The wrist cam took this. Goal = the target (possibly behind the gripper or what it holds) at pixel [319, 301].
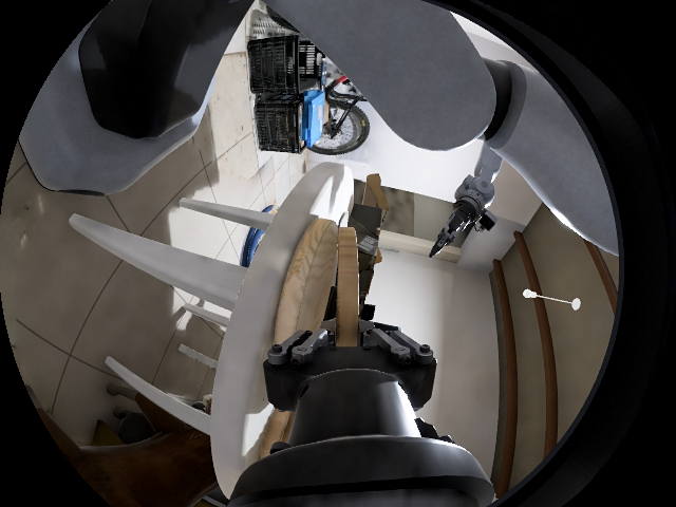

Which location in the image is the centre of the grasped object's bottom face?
(337, 306)

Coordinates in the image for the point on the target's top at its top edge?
(337, 226)

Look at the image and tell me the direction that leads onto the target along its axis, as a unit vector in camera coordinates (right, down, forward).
[-0.97, -0.21, 0.11]

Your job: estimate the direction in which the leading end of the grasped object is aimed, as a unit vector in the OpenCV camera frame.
[-1.00, -0.02, 0.01]

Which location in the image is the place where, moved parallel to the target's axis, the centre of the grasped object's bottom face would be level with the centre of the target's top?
(320, 302)

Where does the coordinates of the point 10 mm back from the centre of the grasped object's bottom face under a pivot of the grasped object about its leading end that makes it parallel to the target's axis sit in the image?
(344, 308)

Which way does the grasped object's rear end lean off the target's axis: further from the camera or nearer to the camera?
Further

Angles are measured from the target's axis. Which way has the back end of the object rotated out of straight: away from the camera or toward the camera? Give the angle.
Away from the camera, 3.3°

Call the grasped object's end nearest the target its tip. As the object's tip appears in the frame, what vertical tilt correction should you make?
Tip tilted up

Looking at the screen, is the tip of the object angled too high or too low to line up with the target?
Too low

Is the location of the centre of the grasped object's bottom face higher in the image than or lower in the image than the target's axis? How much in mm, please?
1.4 mm lower

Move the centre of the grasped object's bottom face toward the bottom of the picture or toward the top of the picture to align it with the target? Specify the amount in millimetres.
1.4 mm up
